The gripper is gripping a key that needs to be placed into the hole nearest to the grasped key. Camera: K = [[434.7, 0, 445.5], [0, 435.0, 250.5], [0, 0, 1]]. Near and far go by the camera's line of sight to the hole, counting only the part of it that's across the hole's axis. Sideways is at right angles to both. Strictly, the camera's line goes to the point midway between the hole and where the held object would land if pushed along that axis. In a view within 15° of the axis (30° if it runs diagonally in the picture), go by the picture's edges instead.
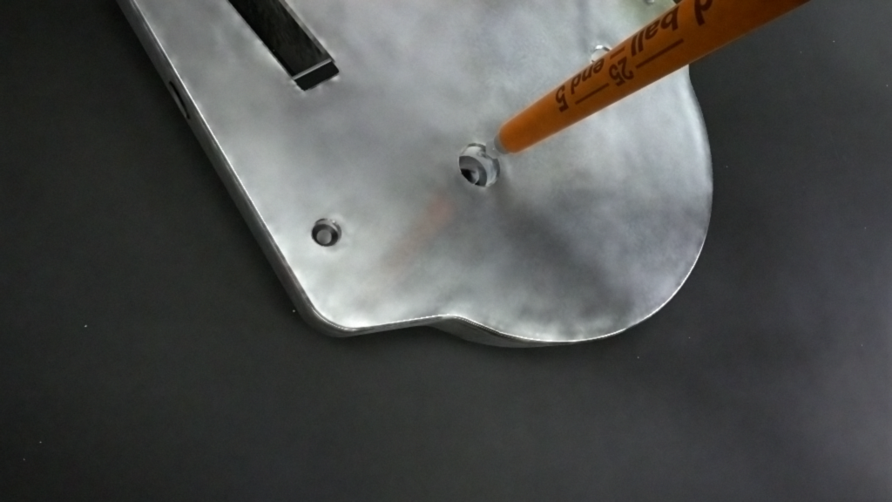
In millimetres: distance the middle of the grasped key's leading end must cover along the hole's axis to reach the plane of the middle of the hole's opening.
7.8 mm
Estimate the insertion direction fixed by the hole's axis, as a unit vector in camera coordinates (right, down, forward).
[-0.39, 0.24, 0.89]
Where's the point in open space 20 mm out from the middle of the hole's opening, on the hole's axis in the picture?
(517, 129)
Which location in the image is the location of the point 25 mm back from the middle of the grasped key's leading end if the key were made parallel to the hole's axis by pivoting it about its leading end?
(549, 97)
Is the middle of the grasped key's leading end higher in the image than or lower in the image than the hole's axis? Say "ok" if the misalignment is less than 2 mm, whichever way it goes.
ok
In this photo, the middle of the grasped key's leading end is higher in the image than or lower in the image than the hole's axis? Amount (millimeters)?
0.6 mm higher
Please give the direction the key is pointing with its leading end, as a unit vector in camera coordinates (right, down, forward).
[-0.34, 0.05, 0.94]
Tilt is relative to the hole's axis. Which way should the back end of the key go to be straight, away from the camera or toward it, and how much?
Away from the camera, 10 degrees.
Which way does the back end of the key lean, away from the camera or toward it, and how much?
Toward the camera, 10 degrees.
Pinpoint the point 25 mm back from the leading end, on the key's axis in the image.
(545, 118)
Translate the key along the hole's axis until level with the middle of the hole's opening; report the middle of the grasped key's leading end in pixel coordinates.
(478, 162)
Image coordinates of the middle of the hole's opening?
(479, 164)
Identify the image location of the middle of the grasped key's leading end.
(492, 150)
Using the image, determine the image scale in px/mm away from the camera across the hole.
2.9
